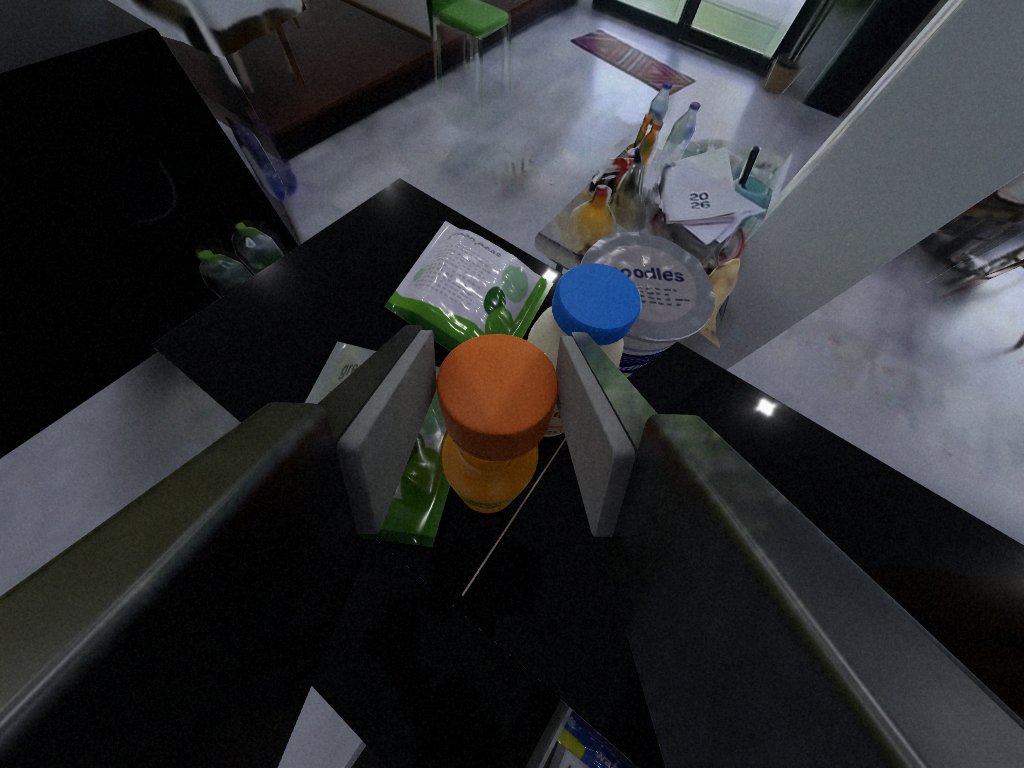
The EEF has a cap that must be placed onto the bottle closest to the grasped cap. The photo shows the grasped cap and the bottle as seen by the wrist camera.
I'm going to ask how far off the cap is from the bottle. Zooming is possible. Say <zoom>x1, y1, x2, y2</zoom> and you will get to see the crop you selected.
<zoom>410, 320, 600, 510</zoom>
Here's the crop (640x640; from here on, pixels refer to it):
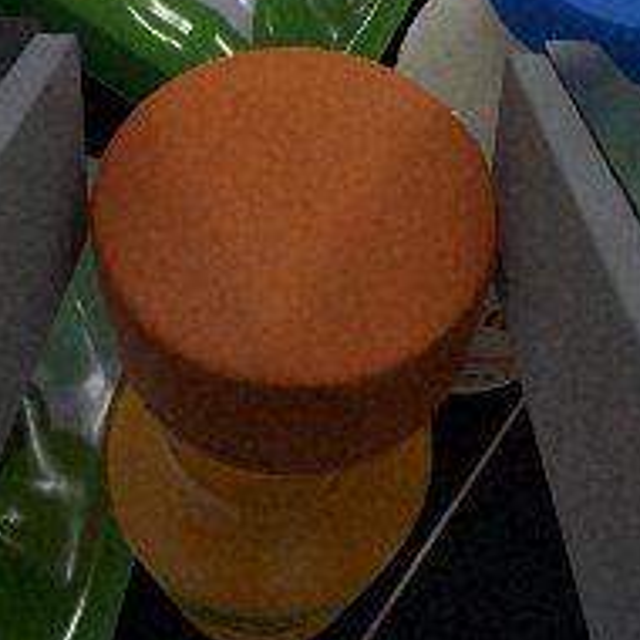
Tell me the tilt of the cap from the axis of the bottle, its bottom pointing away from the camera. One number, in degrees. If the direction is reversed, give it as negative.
-8
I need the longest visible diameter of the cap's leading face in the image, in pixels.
359 px
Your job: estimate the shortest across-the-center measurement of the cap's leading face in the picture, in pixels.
319 px
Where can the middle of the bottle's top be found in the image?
[272, 366]
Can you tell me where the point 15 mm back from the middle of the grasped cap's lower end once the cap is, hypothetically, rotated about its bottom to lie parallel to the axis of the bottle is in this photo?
[299, 238]
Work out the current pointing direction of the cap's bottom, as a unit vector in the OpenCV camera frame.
[-0.06, 0.53, 0.84]
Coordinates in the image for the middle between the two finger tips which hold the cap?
[290, 142]
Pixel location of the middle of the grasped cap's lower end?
[293, 303]
